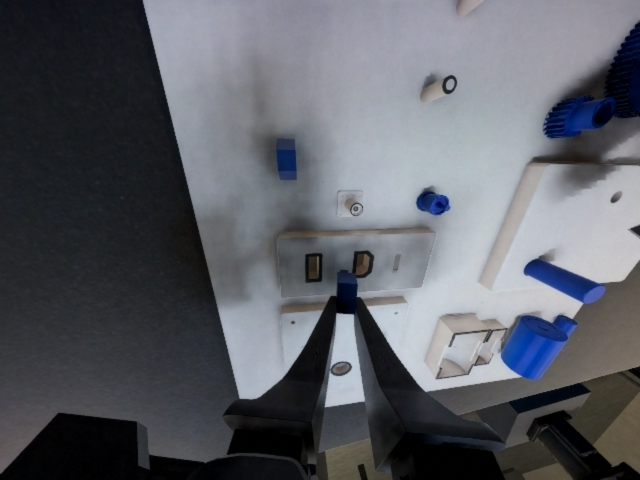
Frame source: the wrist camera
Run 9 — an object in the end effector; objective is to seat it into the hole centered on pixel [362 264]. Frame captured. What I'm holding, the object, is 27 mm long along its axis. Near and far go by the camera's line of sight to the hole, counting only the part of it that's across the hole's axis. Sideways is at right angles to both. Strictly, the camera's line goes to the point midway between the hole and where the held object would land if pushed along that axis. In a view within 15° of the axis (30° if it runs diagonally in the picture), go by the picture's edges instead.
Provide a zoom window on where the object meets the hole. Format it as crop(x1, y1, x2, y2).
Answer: crop(290, 240, 390, 340)
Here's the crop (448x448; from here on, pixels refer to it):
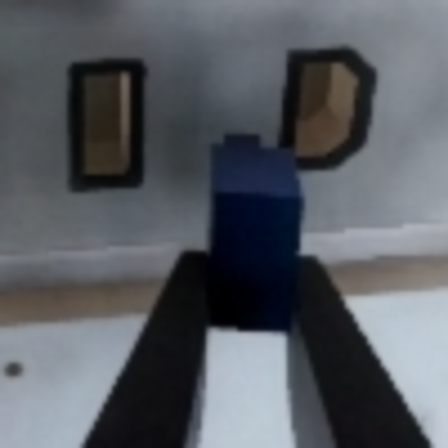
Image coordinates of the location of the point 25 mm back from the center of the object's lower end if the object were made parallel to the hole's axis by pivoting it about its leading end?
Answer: (289, 284)
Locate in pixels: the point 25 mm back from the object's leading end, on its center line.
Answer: (252, 258)
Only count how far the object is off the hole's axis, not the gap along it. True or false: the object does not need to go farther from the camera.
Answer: True
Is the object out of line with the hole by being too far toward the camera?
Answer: No
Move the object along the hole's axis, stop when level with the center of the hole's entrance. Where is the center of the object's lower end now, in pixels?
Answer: (240, 170)
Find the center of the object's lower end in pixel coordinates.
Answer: (244, 180)
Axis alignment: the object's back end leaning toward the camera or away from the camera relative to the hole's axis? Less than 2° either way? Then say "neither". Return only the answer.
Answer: Toward
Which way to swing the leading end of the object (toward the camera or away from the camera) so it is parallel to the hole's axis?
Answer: Toward
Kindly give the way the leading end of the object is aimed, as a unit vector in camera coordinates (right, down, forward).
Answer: [0.08, -0.23, 0.97]
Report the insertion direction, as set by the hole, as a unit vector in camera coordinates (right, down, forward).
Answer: [-0.14, -0.39, 0.91]
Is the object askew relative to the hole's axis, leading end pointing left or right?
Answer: Right
